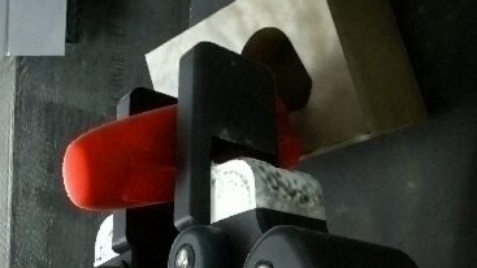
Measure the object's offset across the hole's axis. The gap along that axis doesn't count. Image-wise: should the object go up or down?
Up

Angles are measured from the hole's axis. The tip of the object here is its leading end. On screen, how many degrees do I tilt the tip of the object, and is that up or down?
2°, down

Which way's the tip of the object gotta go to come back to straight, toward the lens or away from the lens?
Away
